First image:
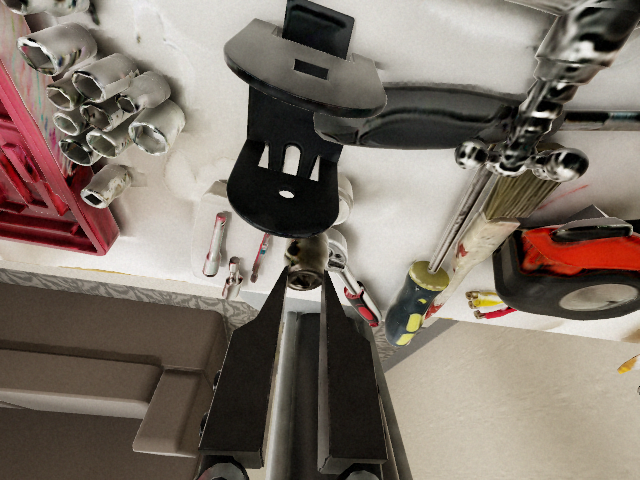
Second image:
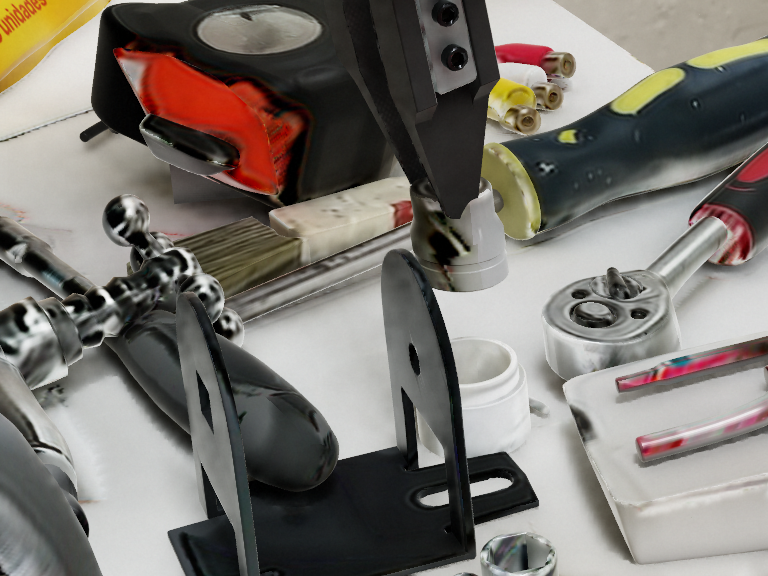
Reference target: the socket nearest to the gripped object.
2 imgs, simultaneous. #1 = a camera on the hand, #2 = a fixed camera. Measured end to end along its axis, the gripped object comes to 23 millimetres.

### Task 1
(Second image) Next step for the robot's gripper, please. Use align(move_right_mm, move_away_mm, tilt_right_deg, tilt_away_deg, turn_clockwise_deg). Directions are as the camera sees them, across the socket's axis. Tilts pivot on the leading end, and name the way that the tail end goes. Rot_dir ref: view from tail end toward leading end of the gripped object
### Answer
align(-0.4, 12.1, 1, 0, 0)
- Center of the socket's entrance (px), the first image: (329, 210)
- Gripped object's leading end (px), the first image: (307, 241)
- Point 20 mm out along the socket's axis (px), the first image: (329, 236)
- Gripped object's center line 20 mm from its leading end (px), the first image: (304, 277)
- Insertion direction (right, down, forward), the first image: [0.04, -0.75, 0.67]
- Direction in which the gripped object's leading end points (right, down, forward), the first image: [0.02, -0.74, 0.67]
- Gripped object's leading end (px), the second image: (463, 274)
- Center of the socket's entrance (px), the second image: (467, 360)
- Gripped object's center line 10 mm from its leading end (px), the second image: (459, 235)
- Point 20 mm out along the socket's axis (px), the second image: (462, 285)
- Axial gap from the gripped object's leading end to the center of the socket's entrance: 29.1 mm
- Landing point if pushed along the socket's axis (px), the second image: (470, 386)
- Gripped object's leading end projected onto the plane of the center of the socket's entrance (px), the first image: (310, 201)
